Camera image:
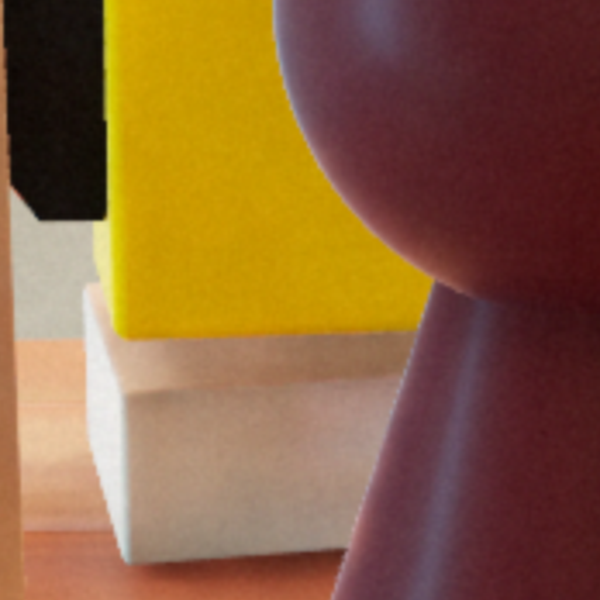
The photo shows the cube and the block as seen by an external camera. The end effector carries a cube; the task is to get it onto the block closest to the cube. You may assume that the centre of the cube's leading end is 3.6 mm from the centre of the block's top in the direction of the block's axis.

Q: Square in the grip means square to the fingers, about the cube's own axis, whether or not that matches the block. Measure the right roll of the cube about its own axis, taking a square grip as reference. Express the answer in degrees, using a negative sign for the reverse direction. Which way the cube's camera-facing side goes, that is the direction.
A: -2

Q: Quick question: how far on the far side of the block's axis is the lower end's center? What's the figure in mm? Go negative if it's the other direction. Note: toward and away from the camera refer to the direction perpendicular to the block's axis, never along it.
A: -4.9

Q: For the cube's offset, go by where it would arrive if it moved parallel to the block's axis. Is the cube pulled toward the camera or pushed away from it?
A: pulled

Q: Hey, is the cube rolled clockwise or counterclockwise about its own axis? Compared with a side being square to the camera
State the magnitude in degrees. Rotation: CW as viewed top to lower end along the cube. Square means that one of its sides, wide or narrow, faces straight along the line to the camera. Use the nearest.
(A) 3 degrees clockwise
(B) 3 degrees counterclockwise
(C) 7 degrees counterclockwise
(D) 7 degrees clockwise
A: C

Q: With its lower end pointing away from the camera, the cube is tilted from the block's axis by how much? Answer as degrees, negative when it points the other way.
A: -6

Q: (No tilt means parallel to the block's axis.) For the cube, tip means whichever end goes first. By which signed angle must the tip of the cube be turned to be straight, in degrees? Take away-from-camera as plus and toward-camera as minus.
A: +6°

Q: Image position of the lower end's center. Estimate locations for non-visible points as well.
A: (286, 299)

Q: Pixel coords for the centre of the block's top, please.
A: (277, 324)

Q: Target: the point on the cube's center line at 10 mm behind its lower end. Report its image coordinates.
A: (284, 172)

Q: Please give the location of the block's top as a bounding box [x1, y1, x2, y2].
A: [81, 265, 491, 392]

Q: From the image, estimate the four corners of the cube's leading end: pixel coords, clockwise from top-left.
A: (94, 270), (433, 260), (497, 331), (113, 344)

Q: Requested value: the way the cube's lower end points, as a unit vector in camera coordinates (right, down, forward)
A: [-0.01, 0.98, 0.22]

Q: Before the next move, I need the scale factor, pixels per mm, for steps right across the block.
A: 12.5

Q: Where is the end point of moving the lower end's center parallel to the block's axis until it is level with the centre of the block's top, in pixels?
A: (286, 342)

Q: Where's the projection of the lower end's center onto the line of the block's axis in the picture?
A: (277, 281)
